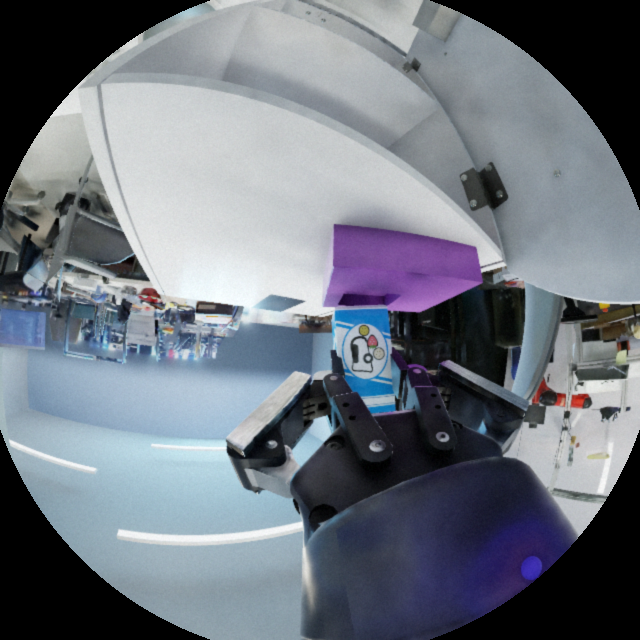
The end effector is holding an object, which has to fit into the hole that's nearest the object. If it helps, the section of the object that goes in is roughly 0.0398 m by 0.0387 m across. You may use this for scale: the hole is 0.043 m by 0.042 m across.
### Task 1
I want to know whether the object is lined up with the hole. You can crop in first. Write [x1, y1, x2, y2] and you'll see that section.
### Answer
[280, 280, 450, 450]
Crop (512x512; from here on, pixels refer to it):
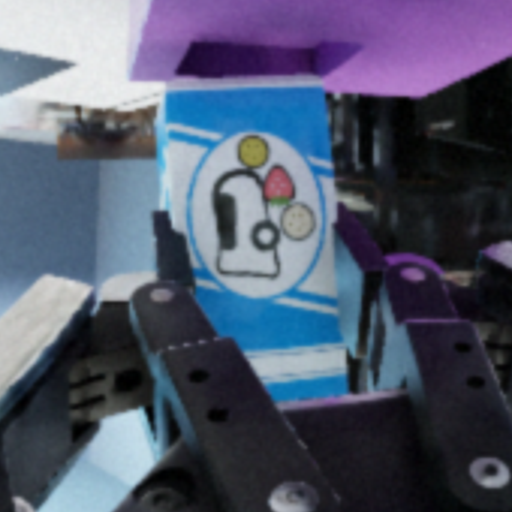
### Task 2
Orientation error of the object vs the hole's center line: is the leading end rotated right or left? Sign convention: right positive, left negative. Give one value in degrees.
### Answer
-5.4
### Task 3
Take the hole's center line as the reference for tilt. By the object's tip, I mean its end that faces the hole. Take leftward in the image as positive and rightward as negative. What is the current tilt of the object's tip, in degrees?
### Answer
5.4°
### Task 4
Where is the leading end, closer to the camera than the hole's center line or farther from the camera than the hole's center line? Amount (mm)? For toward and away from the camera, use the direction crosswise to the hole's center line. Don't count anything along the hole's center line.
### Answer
Can't tell exactly from this view: probably between 4.0 mm closer and 9.0 mm farther. A closer look or another angle would help.
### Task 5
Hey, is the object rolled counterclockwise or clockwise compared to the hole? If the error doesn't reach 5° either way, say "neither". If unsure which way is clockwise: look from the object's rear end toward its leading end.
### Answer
neither
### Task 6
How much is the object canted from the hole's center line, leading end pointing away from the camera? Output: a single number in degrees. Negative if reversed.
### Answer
0.9
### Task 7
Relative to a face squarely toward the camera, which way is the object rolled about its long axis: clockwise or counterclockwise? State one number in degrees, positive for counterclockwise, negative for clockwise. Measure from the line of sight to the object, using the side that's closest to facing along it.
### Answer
-10.7
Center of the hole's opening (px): [264, 60]
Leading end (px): [232, 95]
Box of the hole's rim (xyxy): [173, 31, 371, 83]
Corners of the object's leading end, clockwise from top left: [164, 78], [323, 72], [285, 108], [155, 114]
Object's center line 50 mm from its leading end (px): [247, 291]
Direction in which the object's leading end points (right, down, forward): [-0.05, -0.98, 0.20]
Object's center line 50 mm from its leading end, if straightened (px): [228, 291]
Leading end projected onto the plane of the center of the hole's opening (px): [232, 62]
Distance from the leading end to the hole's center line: 8.5 mm
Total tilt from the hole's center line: 5.5°
